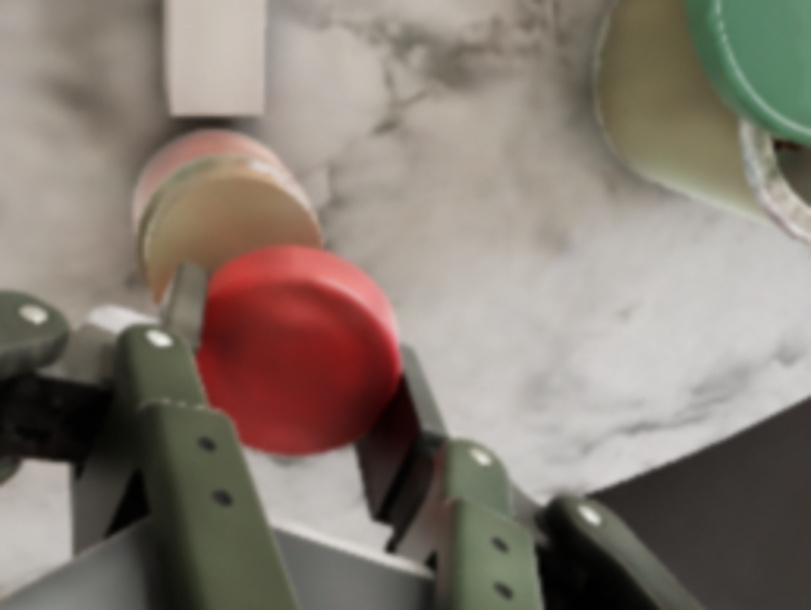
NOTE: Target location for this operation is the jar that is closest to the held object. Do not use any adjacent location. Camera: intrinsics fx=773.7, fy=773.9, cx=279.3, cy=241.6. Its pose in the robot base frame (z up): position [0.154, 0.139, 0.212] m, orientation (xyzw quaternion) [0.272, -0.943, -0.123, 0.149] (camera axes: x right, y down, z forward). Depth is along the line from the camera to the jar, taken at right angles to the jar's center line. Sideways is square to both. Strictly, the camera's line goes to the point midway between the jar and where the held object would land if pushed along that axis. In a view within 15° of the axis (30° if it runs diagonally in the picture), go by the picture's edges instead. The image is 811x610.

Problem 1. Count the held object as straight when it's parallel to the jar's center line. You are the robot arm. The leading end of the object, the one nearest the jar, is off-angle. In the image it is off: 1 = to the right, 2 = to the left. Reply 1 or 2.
1
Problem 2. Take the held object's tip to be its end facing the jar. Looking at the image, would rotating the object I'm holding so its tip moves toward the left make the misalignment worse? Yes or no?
No
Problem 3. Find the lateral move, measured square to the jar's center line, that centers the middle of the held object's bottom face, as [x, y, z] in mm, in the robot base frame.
[13.3, -4.0, 0.0]
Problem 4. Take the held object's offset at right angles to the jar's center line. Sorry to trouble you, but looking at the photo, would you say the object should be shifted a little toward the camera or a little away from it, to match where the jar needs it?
toward
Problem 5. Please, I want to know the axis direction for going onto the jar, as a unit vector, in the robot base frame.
[0.00, 0.00, -1.00]
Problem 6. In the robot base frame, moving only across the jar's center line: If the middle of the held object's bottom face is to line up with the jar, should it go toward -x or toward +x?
+x
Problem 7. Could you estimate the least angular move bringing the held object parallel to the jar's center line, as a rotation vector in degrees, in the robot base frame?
[15, -8, 0]
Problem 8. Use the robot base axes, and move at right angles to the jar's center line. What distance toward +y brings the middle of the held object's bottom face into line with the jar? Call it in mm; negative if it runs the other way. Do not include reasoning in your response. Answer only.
-4
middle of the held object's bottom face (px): [292, 339]
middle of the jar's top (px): [237, 265]
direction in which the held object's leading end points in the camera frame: [0.04, -0.44, 0.89]
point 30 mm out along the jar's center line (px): [263, 320]
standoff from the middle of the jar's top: 17 mm
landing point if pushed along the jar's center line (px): [275, 306]
